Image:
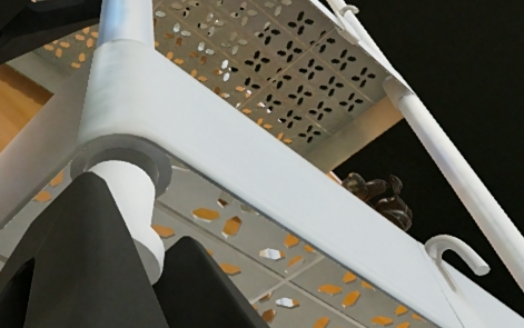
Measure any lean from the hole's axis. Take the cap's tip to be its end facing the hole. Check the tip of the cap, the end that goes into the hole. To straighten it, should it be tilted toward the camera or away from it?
Away from it

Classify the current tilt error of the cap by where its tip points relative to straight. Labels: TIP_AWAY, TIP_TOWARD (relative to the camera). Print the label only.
TIP_TOWARD

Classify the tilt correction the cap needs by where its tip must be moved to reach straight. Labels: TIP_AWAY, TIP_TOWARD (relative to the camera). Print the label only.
TIP_AWAY

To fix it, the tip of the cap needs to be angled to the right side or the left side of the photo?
It needs to be angled to the left side.
